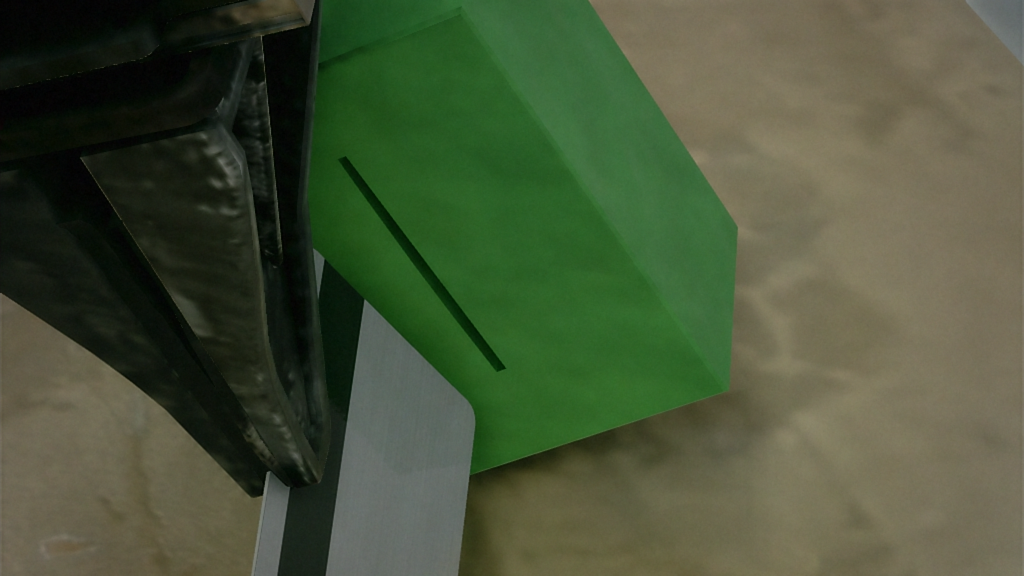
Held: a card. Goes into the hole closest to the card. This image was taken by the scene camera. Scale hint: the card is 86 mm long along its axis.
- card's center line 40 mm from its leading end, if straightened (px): [361, 501]
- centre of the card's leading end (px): [392, 328]

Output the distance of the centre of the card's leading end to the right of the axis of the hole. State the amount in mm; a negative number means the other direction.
-3.4

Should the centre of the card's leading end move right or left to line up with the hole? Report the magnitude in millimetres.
right, 3.4 mm
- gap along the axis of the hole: 16.3 mm

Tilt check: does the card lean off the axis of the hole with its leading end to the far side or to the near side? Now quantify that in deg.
near side, 10 degrees

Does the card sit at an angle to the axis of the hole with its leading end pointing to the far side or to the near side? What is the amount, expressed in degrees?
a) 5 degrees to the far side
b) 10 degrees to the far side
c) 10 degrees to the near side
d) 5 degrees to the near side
c
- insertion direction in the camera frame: [0.09, -0.68, 0.73]
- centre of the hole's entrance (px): [423, 267]
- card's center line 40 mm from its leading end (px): [366, 529]
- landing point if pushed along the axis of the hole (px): [404, 264]

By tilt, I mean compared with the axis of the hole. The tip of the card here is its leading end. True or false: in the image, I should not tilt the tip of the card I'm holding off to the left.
True

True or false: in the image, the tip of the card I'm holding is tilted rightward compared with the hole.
False
